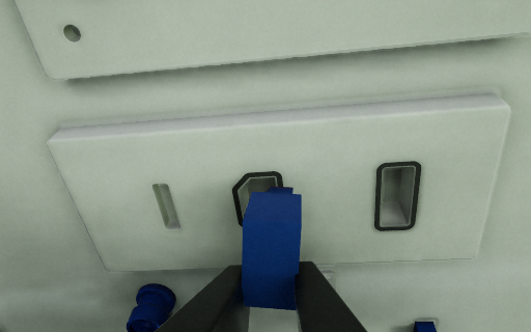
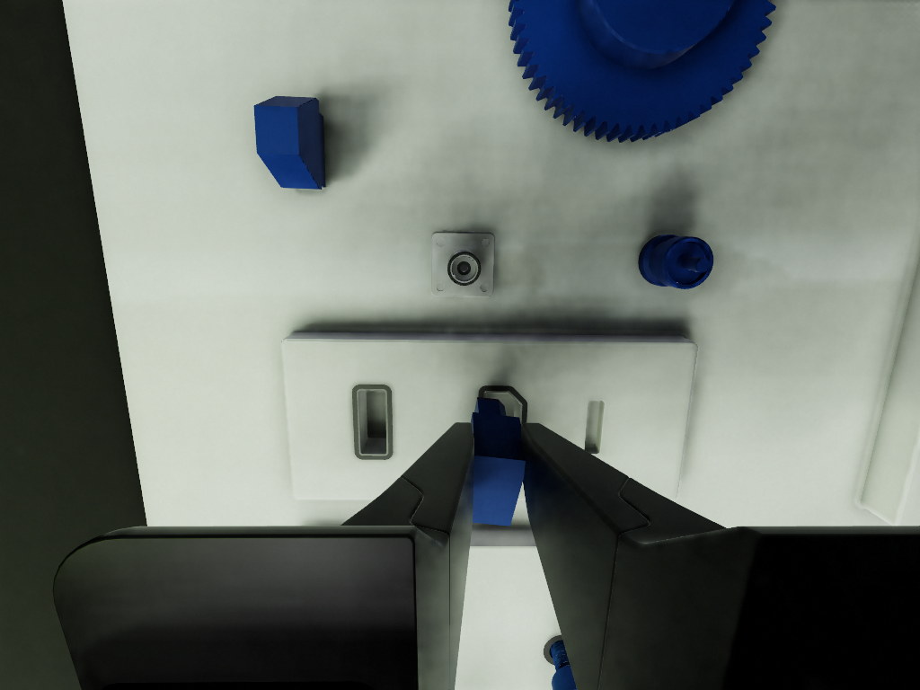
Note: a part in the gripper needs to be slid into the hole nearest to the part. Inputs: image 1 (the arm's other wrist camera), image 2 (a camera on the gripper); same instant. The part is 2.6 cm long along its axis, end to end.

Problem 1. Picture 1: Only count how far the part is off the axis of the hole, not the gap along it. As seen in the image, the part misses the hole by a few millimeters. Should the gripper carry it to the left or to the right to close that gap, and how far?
To the left, 5 mm
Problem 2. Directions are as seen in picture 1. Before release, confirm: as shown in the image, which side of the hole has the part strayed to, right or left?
Right
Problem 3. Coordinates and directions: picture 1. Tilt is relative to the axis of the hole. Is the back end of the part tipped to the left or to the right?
left
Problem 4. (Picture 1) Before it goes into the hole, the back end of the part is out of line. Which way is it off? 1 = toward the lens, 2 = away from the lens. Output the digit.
1
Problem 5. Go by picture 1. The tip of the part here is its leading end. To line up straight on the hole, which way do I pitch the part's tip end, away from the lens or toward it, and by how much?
Toward the lens, 15°
